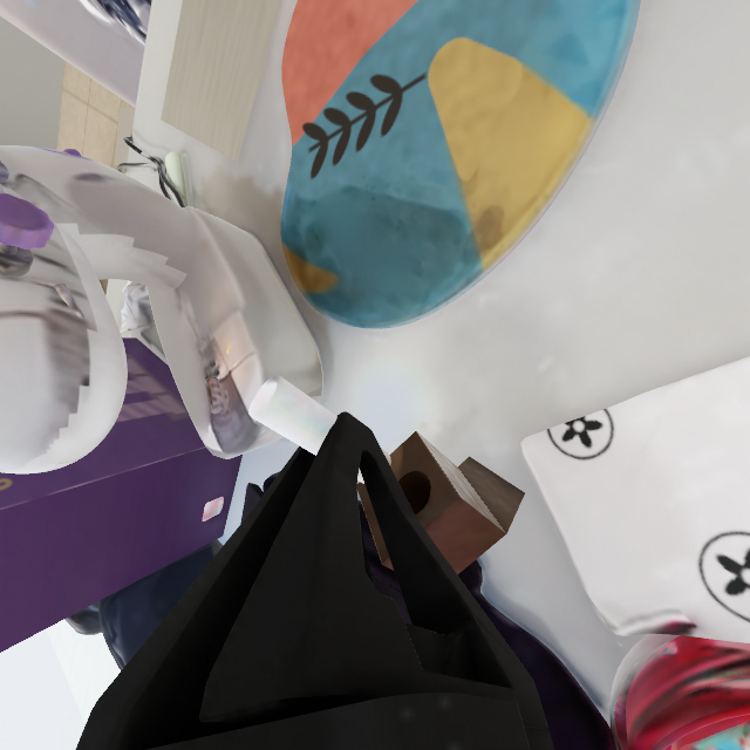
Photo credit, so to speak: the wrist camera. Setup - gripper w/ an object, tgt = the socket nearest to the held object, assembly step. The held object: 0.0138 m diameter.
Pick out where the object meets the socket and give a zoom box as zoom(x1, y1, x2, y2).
zoom(240, 370, 500, 630)
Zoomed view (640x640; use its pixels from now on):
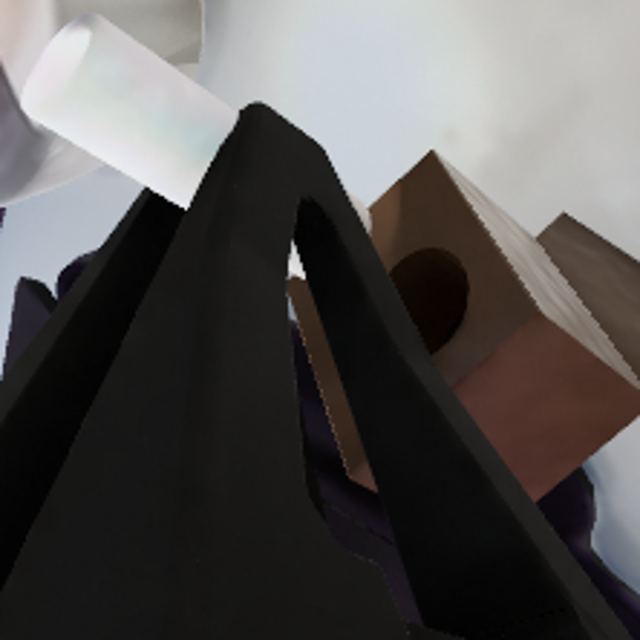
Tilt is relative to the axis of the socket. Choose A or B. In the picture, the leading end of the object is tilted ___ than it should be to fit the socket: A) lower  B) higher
B
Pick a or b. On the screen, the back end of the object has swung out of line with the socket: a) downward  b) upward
a
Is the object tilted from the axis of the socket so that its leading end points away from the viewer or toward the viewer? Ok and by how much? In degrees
1° away
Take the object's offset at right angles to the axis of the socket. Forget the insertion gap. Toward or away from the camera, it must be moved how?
Away from the camera
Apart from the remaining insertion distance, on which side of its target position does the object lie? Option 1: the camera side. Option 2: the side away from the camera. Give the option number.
1
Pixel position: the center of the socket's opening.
[419, 302]
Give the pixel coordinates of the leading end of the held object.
[334, 239]
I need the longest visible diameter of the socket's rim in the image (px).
119
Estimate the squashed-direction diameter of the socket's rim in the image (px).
87
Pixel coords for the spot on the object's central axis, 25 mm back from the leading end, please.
[213, 161]
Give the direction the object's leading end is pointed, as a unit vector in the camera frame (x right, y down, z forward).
[0.64, 0.56, 0.53]
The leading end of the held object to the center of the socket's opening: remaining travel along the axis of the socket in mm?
25.3 mm
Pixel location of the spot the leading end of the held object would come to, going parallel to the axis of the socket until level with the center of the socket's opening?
[433, 309]
